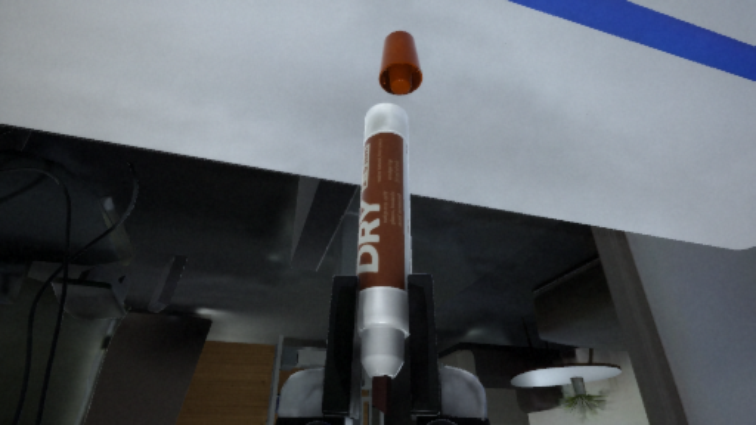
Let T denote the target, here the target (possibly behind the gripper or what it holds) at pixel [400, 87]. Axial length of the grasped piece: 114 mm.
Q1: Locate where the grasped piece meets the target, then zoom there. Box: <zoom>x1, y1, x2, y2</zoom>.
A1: <zoom>300, 50, 450, 200</zoom>
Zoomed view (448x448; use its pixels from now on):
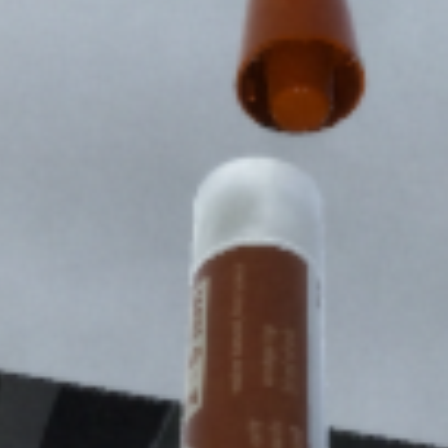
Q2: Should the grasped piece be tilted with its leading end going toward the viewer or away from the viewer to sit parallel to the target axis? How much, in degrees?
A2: toward, 6.5 deg
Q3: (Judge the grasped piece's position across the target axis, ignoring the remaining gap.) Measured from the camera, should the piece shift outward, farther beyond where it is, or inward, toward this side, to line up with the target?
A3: Inward
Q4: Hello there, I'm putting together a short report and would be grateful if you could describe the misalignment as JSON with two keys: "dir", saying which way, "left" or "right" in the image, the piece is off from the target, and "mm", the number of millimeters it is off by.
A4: {"dir": "left", "mm": 6.4}
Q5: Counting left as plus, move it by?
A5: -6.4 mm
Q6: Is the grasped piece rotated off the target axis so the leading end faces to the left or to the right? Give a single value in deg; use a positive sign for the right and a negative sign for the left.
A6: 1.1
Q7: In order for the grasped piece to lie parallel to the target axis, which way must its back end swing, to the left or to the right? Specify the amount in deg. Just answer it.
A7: right, 1.1 deg
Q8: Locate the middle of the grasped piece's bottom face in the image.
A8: x=258, y=204
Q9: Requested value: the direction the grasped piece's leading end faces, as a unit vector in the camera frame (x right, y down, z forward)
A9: [0.02, -0.81, 0.59]
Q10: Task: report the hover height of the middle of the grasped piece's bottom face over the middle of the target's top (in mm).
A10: 15.4 mm
